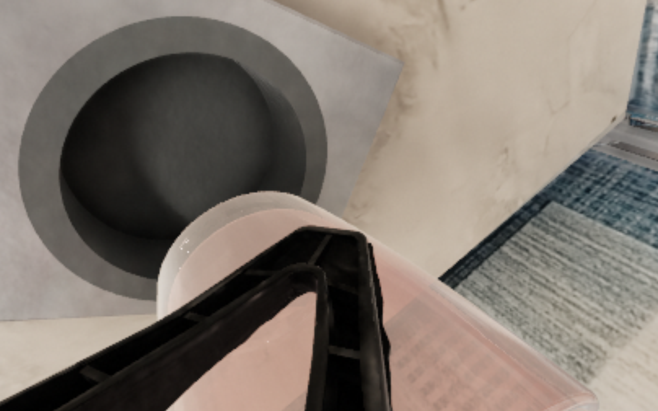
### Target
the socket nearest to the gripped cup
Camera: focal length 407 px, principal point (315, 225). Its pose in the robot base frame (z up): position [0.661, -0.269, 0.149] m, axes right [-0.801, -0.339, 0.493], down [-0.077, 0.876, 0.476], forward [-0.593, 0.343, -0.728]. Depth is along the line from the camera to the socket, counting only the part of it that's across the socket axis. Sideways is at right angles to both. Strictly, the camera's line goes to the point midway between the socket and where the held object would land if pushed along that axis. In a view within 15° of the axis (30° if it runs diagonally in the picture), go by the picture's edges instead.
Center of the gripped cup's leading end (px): (250, 269)
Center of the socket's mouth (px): (200, 181)
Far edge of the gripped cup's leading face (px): (282, 314)
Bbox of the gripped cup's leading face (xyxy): [156, 189, 326, 336]
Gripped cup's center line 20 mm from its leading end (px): (274, 307)
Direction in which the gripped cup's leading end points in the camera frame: [-0.49, -0.51, 0.71]
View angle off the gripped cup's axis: 44 degrees
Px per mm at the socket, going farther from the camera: 3.0
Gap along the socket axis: 8.7 mm
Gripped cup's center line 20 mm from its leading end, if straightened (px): (274, 305)
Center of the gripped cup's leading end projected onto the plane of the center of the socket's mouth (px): (241, 255)
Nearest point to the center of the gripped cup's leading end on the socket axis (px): (209, 193)
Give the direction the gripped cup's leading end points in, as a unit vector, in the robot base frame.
[0.01, -0.04, -1.00]
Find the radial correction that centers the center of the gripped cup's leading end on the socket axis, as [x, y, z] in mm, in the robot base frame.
[21.3, -25.7, 0.0]
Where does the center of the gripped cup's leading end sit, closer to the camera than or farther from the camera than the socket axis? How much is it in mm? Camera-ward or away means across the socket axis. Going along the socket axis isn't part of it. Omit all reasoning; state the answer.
33.3 mm farther
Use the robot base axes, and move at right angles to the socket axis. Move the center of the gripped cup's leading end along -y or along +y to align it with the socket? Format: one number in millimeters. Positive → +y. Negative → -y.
-25.7
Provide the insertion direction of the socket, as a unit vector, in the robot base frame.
[0.00, 0.00, -1.00]
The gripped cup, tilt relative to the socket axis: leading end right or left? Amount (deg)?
1 degree right
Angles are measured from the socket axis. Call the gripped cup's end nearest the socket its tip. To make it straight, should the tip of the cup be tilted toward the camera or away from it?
The tip should be tilted 2° away from the camera.
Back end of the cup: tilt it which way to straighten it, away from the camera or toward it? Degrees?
Toward the camera, 2°
